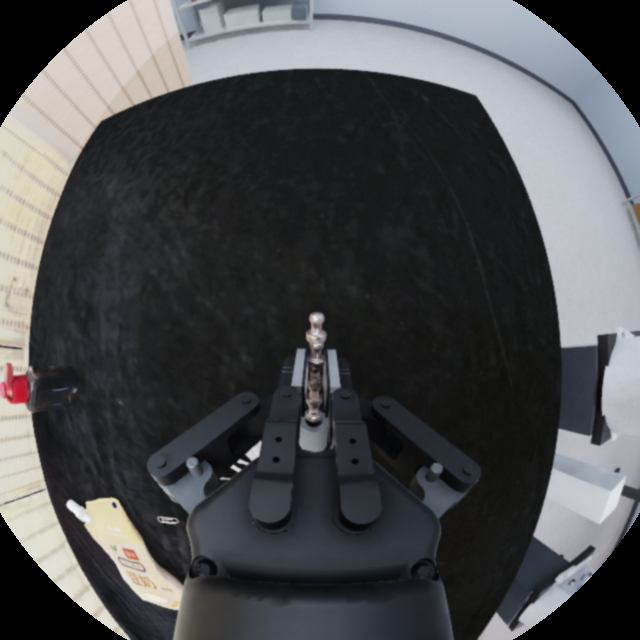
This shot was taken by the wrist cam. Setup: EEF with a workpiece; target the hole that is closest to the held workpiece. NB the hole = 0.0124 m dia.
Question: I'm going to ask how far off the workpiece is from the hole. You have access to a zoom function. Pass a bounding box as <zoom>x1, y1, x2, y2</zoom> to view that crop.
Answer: <zoom>260, 360, 360, 460</zoom>
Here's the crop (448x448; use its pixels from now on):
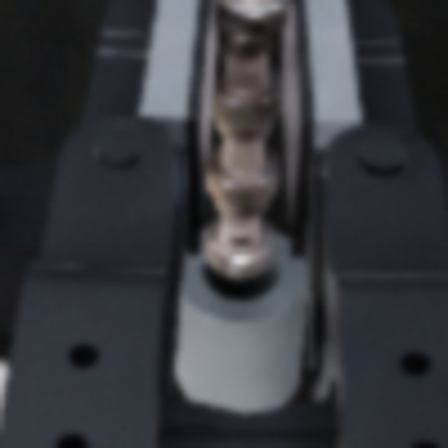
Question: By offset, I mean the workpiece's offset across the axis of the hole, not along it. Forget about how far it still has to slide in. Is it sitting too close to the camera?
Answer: No
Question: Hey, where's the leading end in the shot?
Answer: [239, 256]
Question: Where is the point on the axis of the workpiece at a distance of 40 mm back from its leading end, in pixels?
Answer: [245, 63]
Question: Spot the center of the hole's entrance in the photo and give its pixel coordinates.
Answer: [241, 271]
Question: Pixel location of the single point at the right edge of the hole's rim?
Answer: [280, 272]
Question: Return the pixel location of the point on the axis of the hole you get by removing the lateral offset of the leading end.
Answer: [241, 264]
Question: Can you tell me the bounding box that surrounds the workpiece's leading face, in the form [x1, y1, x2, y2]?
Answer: [203, 231, 275, 282]
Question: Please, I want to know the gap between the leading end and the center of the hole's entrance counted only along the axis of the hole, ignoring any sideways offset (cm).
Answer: 0.18 cm
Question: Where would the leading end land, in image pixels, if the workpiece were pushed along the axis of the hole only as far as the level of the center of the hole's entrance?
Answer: [239, 263]
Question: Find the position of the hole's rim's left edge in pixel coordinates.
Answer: [202, 269]
